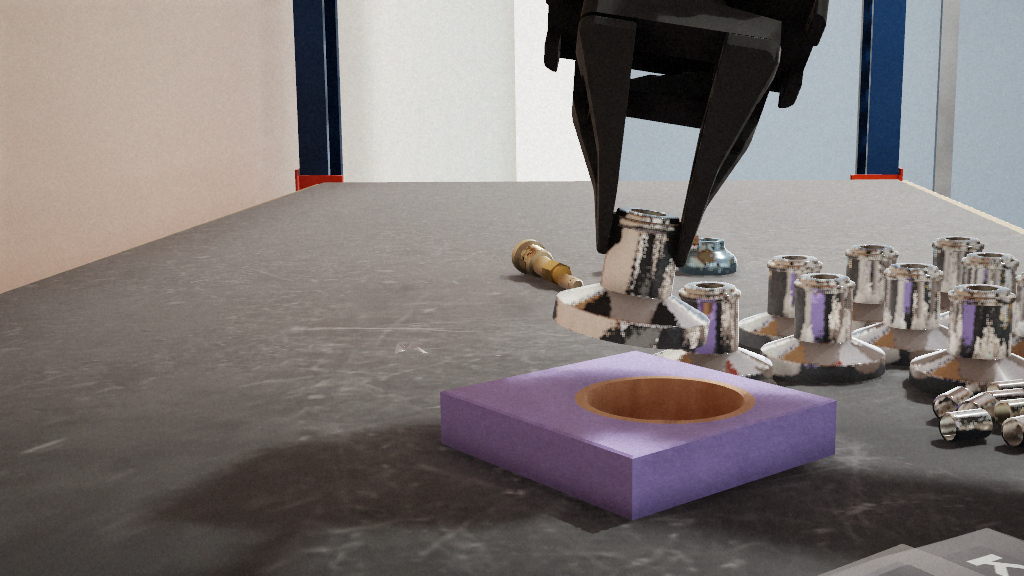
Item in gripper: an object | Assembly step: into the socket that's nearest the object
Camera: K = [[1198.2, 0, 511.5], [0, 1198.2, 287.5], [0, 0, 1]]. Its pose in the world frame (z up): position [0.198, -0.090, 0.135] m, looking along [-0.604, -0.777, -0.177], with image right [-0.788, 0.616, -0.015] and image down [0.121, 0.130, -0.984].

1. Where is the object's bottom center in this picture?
(629, 328)
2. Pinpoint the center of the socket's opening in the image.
(664, 398)
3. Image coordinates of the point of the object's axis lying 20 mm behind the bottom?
(638, 274)
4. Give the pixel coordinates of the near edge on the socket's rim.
(665, 420)
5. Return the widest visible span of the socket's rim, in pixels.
159
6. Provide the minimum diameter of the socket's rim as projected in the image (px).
42
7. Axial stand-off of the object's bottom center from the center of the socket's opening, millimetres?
24.9 mm
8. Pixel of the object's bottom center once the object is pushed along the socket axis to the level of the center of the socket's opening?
(629, 394)
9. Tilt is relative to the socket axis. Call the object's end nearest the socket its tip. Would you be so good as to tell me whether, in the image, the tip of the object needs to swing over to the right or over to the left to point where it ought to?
It needs to swing 9° over to the right.
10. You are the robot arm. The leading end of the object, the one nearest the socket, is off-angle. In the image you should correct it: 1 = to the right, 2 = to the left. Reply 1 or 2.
1
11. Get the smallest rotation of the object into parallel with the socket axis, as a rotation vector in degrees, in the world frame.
[6, 7, 0]
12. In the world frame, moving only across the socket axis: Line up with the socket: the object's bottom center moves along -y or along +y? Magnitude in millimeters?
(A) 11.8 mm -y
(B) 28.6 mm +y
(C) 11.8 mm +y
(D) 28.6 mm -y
C
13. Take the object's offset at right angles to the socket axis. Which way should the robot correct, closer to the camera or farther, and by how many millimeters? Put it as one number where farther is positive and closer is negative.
-3.9 mm
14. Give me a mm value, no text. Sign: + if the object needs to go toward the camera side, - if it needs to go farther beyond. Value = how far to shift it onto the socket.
3.9
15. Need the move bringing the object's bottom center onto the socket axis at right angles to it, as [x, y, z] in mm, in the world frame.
[-6.4, 11.8, 0.0]
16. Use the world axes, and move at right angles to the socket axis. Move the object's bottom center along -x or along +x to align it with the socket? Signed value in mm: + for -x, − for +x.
+6.4
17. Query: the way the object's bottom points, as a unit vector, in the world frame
[0.12, -0.11, -0.99]
